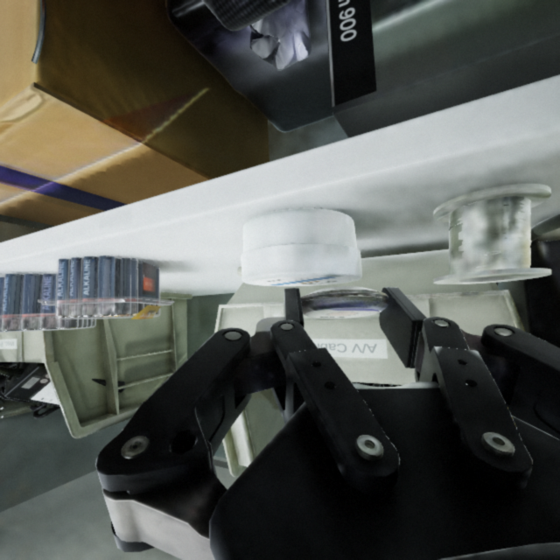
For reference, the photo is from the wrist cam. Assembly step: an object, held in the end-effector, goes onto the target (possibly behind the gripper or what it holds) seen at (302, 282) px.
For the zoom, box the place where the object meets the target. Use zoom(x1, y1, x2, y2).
zoom(200, 170, 520, 490)
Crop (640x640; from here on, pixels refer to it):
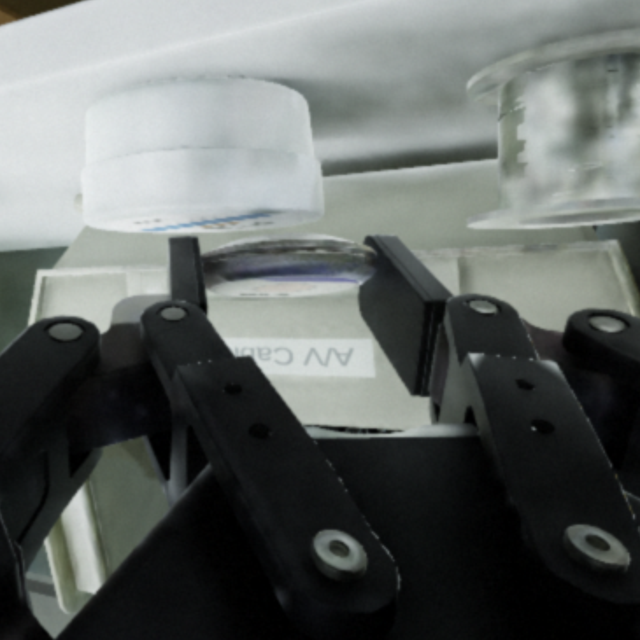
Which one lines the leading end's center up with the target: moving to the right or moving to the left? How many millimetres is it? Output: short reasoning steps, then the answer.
Leading end at (281, 244), target at (204, 224)
Gap along the axis ≈ 5.8 mm
Pushed straight on, it lands at (279, 220)
Its miss has a component of 75.7 px to the right
Scale that way ≈ 4.11 px/mm
Offset = 75.7 / 4.11 = 18.4 mm
Final answer: Left, 18.4 mm
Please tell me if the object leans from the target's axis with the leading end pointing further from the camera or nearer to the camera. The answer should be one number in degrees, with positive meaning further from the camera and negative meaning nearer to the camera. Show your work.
If it were straight, the object would be seen about 86° from end-on
It's seen about 78° from end-on
Its back end leans 86 - 78 = 8° nearer to the camera, so its leading end points further from the camera
Final answer: 8
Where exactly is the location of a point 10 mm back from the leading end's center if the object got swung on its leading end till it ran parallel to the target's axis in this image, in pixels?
(283, 285)
